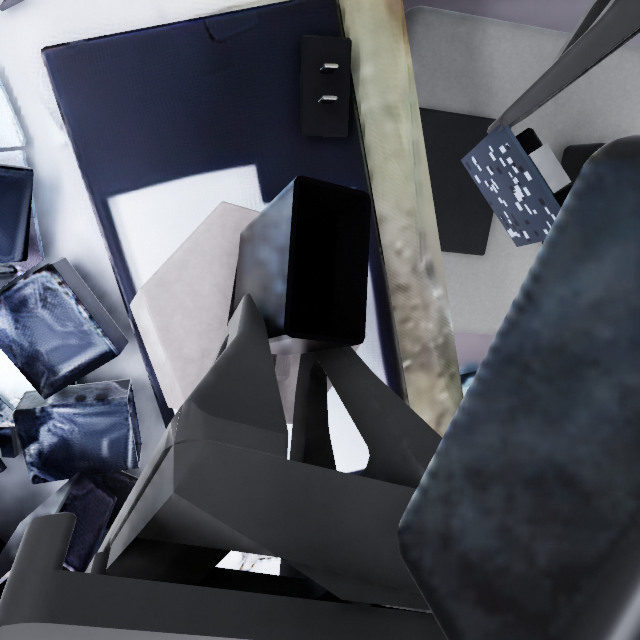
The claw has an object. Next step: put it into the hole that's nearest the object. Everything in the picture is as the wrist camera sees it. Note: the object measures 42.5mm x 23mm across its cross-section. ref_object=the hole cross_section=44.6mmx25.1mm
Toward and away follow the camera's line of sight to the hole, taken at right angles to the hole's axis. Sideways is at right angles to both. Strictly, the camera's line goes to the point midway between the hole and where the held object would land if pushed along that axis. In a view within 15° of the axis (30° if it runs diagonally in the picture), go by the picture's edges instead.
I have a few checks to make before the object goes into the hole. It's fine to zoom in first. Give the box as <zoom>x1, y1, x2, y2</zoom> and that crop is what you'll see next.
<zoom>90, 120, 410, 440</zoom>
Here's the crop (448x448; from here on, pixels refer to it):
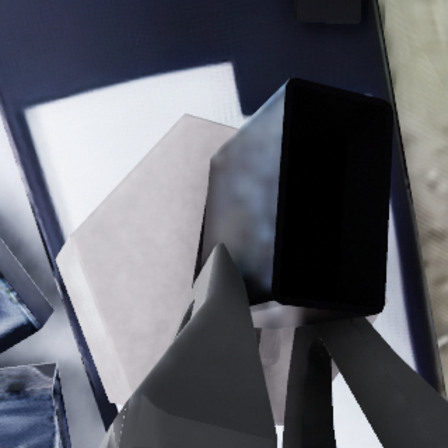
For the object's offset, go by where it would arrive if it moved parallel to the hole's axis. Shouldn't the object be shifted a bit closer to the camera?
Yes
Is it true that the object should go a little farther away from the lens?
No
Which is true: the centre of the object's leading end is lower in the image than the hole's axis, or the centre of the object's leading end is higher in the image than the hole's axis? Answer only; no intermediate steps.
Higher
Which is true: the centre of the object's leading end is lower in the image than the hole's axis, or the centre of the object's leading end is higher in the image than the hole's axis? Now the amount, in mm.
6 mm higher
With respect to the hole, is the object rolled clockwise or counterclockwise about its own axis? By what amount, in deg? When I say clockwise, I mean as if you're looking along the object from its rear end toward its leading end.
4.1 degrees counterclockwise
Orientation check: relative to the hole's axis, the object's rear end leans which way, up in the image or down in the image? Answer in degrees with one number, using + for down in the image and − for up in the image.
-0.2
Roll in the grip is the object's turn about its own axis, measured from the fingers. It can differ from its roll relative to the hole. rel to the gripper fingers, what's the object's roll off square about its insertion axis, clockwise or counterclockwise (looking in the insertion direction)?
counterclockwise
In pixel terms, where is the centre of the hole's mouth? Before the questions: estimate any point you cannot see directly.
(244, 271)
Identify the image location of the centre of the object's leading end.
(247, 242)
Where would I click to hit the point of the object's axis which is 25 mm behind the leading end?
(284, 223)
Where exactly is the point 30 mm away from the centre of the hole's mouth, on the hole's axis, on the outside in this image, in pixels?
(289, 254)
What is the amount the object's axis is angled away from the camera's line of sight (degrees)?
21.2
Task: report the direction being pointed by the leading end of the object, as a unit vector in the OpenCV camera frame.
[-0.42, 0.12, 0.90]
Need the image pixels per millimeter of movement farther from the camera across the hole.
3.8
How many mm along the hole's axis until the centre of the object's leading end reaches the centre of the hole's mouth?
2 mm
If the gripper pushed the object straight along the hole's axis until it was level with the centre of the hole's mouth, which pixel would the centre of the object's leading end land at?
(245, 243)
